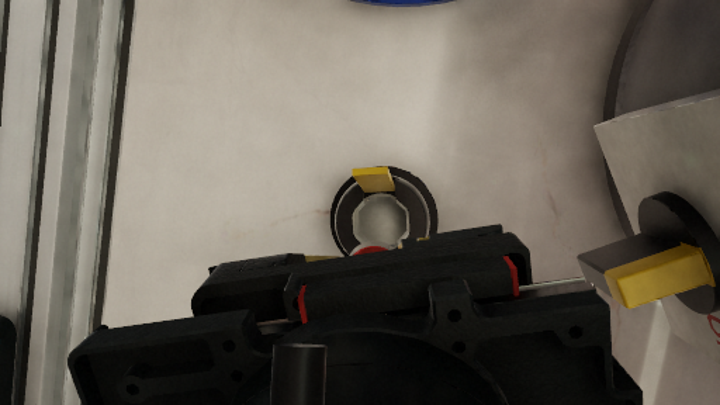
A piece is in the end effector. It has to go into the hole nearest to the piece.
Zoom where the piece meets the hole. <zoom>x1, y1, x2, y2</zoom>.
<zoom>250, 160, 460, 370</zoom>
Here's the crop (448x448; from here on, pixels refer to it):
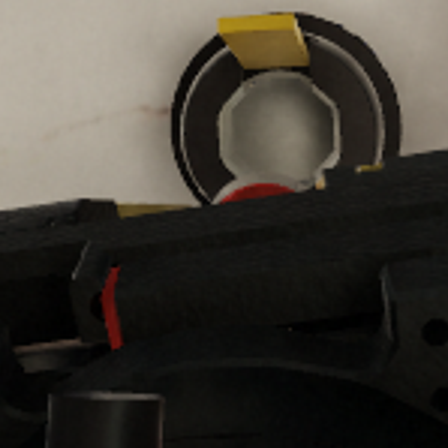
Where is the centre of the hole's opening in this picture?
[279, 143]
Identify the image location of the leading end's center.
[265, 227]
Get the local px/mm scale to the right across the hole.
4.7
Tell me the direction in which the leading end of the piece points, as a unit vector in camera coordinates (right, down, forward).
[0.05, -0.22, 0.97]
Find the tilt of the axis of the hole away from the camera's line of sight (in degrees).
9.2
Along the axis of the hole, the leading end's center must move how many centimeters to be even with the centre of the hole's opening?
Hard to tell from nearly end-on: about 2.00 to 4.30 cm. A look from the side would settle it.
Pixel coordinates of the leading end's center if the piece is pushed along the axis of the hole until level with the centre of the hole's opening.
[280, 199]
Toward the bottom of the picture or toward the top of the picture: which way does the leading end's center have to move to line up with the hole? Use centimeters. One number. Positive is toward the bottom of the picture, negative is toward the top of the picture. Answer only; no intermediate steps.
-1.20
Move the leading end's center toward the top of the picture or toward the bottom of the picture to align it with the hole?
Up
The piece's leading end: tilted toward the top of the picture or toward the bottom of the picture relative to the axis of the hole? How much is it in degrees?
Hard to tell from this view: somewhere between 37.0 degrees up and 5.0 degrees down. I'd look again from closer, or from another side.
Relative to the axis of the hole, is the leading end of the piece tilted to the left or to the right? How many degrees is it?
Hard to tell from this view: probably between 38.0 degrees left and 5.0 degrees right. A closer look or another angle would help.
